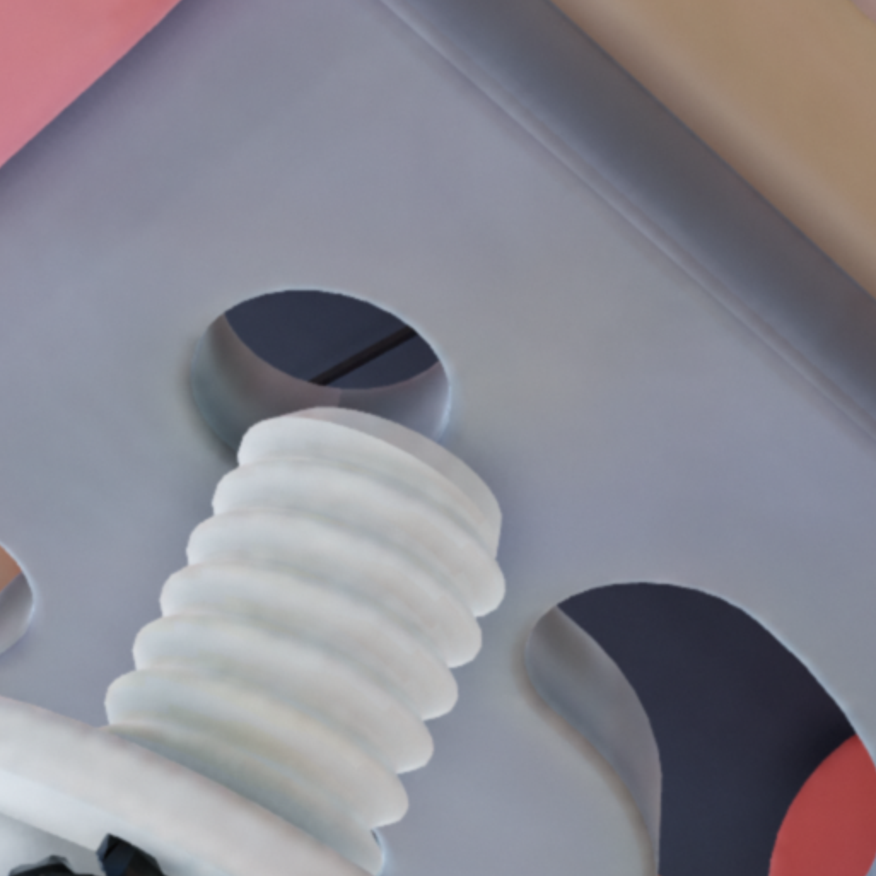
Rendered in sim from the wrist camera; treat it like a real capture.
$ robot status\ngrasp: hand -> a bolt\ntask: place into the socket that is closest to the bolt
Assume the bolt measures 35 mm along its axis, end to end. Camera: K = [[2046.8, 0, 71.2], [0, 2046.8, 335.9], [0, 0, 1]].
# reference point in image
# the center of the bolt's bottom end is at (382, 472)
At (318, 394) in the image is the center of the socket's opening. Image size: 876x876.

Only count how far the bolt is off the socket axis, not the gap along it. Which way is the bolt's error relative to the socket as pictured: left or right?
Right
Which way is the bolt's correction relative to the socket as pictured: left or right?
Left
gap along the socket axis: 0.0145 m
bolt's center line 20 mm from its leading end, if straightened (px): (320, 792)
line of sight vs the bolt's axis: 65 degrees
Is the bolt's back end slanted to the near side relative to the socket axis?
no
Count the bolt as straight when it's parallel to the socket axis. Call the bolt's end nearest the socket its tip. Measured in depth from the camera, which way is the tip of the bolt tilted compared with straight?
Toward the camera
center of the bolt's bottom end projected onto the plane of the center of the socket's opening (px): (417, 290)
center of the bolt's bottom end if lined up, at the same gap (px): (276, 574)
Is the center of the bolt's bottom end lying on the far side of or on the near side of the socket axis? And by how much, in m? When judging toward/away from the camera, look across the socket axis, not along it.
near side, 0.0096 m
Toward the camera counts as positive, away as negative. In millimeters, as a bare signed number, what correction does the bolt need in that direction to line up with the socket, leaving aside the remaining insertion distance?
-9.6
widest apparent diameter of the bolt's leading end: 270 px
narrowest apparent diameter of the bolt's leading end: 115 px
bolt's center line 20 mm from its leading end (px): (211, 816)
